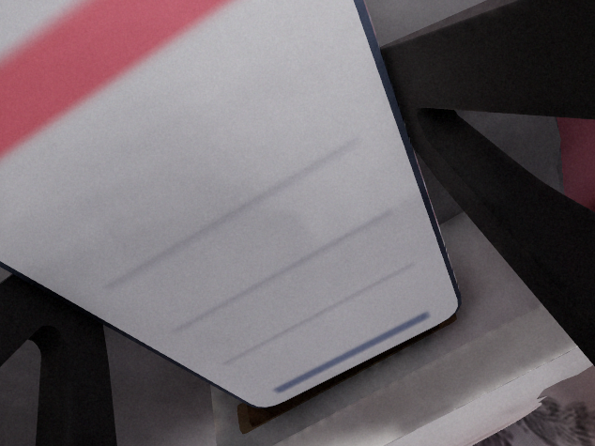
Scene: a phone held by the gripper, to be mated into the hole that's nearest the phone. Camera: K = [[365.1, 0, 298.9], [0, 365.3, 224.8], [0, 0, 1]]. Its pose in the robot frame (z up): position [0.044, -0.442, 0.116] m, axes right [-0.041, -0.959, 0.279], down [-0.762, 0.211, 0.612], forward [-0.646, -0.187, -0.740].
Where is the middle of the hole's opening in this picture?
[340, 365]

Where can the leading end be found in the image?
[356, 354]

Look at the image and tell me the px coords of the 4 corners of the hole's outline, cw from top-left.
[246, 402], [430, 301], [447, 323], [250, 429]

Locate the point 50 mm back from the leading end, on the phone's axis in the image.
[284, 273]

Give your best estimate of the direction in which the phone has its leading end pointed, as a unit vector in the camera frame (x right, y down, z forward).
[0.45, 0.62, 0.64]

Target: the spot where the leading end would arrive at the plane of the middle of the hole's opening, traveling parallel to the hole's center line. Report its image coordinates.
[361, 359]

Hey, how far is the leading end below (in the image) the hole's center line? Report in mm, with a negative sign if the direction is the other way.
-0.5

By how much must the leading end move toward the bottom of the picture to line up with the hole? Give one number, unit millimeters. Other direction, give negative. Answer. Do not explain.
0.5

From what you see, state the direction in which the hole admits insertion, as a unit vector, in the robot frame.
[-0.91, -0.42, 0.00]

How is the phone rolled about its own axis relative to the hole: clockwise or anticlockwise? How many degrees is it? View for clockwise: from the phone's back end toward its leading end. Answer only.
clockwise, 2°

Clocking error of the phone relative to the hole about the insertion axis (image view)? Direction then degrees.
CW 2 deg

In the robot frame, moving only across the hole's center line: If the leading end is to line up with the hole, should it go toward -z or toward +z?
-z

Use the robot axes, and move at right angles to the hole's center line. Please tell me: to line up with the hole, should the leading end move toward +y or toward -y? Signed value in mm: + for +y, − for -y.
6.8

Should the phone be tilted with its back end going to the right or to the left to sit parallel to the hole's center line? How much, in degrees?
right, 1°

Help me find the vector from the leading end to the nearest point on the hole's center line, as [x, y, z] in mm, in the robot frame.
[-3.1, 6.8, -1.9]

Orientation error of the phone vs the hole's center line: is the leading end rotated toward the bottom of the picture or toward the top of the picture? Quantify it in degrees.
down, 1°
